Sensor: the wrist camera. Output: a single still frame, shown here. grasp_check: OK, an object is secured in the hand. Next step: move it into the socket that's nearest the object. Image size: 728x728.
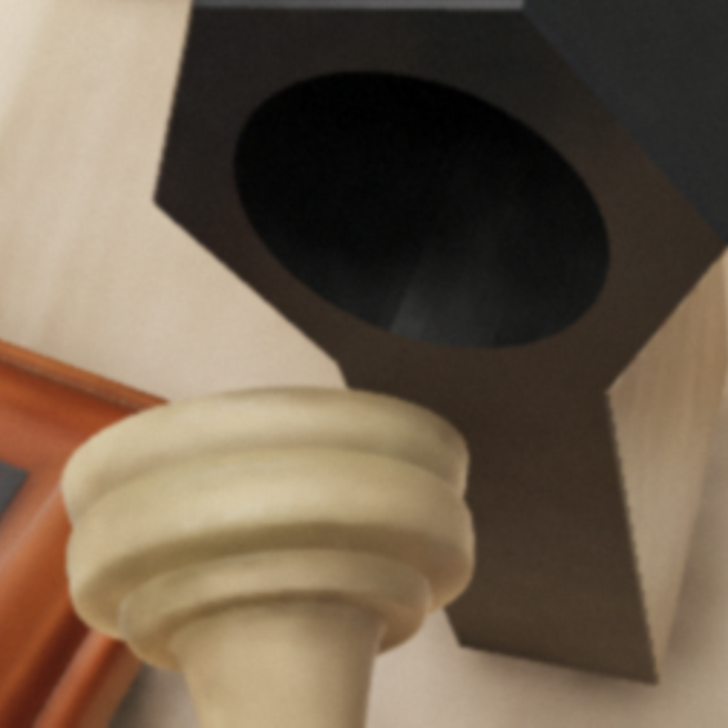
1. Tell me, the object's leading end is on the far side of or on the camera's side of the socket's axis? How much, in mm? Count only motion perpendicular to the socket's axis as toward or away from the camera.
far side, 3 mm
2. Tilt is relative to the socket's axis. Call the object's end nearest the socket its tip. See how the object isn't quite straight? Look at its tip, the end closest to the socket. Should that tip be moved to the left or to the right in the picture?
Right
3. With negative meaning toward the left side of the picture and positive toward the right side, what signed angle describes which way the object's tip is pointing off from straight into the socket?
-25°
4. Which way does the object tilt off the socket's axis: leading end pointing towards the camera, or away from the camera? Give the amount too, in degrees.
towards, 1°
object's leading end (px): (267, 472)
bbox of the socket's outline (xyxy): [233, 71, 609, 348]
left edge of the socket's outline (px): (235, 145)
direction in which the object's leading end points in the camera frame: [-0.11, -0.86, 0.49]
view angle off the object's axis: 67°
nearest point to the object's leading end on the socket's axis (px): (312, 471)
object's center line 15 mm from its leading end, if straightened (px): (184, 661)
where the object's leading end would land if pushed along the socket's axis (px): (375, 230)
